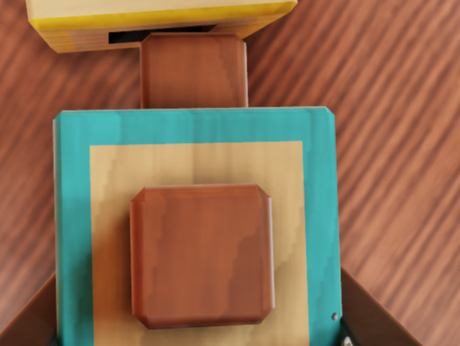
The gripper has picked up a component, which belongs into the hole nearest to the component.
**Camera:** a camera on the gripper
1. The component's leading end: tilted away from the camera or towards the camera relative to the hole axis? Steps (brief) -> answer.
If it were straight, the component would be seen about 85° from end-on
It's seen about 76° from end-on
Its tail end leans 85 - 76 = 9° towards the camera, so its leading end points away from the camera
Answer: away

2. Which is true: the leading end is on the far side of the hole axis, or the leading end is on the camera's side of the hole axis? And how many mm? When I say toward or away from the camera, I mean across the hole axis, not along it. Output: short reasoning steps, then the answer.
Leading end at [192, 42], hole at [159, 35]
Gap along the axis ≈ 1.7 mm
Pushed straight in, it lands at [191, 29]
Its miss has a component of 2.5 px towards the camera
Scale that way ≈ 0.83 px/mm
Offset = 2.5 / 0.83 = 3.0 mm
Answer: camera's side, 3.0 mm

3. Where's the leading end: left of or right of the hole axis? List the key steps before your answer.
Leading end at [192, 42], hole at [159, 35]
Gap along the axis ≈ 1.7 mm
Pushed straight in, it lands at [191, 29]
Its miss has a component of 31.5 px right
Scale that way ≈ 7.35 px/mm
Offset = 31.5 / 7.35 = 4.3 mm
Answer: right

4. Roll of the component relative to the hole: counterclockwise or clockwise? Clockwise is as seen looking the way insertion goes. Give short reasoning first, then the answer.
Across its leading end, its midline runs from [141, 43] to [242, 42]
Matched to the hole, that would run from [141, 41] to [241, 43]
So it's rolled about 6° counterclockwise
Answer: counterclockwise

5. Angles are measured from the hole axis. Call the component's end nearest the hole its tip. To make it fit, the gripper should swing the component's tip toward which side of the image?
Left

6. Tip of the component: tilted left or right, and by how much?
Right by 5°
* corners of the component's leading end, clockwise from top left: [138, 29], [246, 28], [238, 54], [145, 55]
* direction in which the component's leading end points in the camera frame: [-0.03, -1.00, 0.04]
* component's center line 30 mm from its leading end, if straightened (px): [215, 259]
